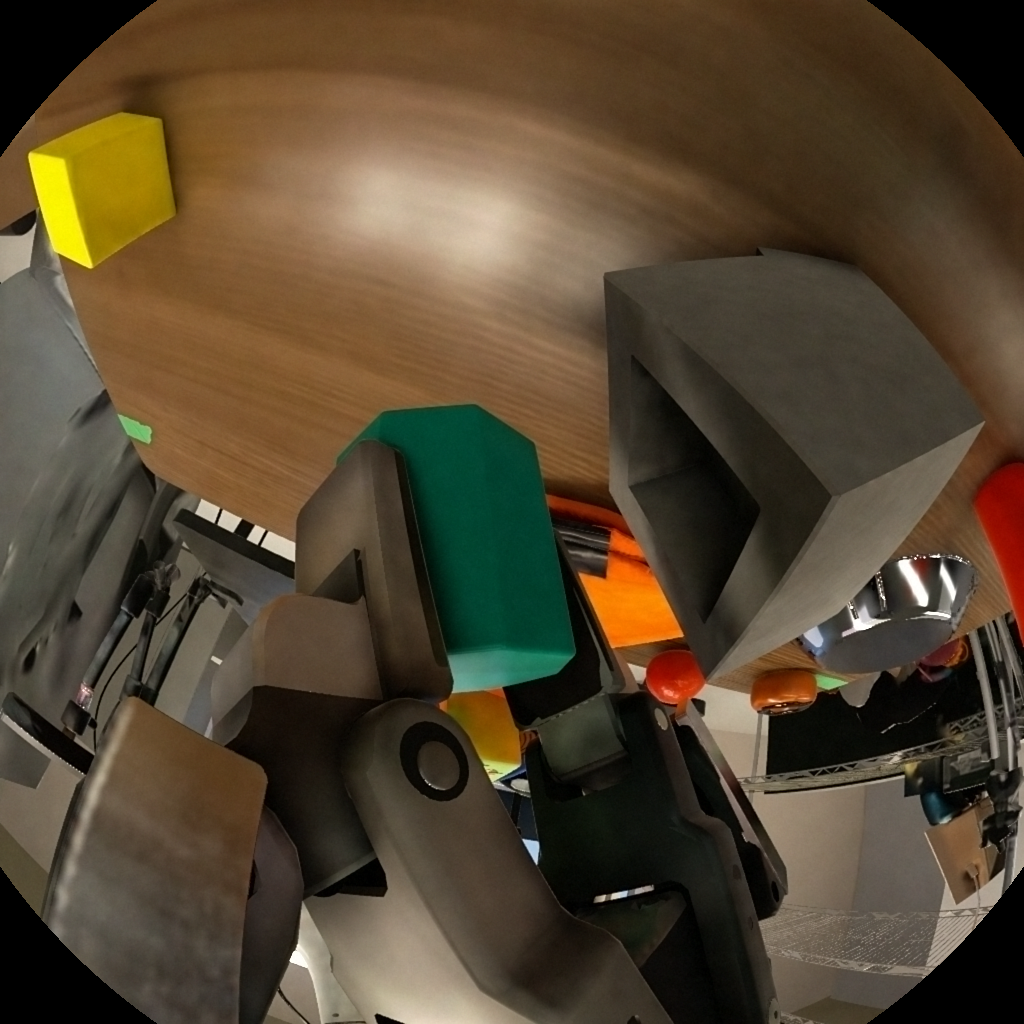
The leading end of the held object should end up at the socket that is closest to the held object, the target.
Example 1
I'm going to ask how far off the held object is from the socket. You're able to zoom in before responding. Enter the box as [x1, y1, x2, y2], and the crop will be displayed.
[400, 270, 950, 820]
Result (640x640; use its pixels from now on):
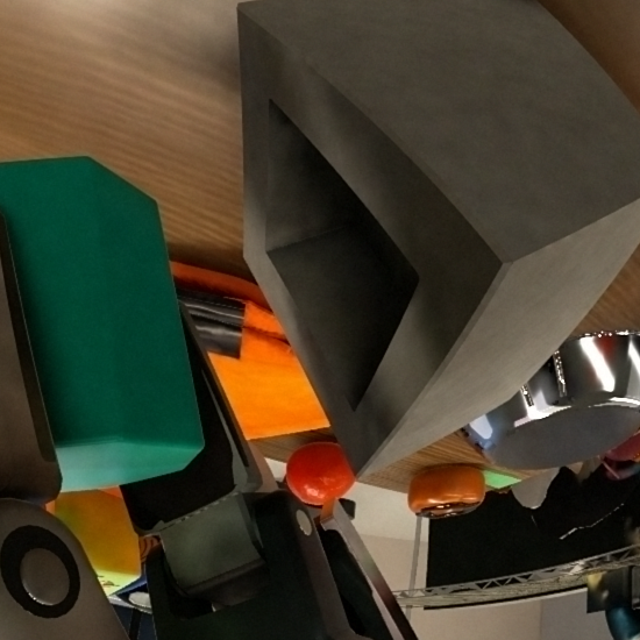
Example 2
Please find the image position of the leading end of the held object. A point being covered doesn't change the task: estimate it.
(172, 332)
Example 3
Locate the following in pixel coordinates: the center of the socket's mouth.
(319, 259)
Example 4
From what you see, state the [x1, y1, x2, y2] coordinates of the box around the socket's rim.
[264, 96, 420, 413]
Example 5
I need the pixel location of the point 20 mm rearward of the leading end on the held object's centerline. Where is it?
(40, 343)
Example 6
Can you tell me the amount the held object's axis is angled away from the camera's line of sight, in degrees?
79 degrees
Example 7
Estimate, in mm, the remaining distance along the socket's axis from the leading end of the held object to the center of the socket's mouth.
26.6 mm
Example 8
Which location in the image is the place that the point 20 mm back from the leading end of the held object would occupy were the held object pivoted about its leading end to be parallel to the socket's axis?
(47, 370)
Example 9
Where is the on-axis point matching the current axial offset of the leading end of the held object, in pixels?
(165, 309)
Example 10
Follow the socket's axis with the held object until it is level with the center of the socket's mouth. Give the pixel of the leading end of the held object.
(326, 280)
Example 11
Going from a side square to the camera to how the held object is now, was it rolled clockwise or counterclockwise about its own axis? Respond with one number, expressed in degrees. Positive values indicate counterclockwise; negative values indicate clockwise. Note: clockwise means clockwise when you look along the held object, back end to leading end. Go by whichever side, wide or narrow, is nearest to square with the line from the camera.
24
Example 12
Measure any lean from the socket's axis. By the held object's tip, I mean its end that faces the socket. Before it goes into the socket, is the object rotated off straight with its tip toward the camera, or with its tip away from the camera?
It's rotated with its tip away from the camera.
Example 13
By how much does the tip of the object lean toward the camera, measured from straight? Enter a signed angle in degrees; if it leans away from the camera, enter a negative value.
-6°
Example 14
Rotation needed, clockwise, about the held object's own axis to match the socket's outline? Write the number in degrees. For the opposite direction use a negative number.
-10
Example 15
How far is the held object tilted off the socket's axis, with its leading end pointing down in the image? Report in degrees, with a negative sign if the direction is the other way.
12
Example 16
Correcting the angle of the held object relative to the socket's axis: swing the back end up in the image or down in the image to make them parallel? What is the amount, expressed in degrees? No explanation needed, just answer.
down, 12 degrees
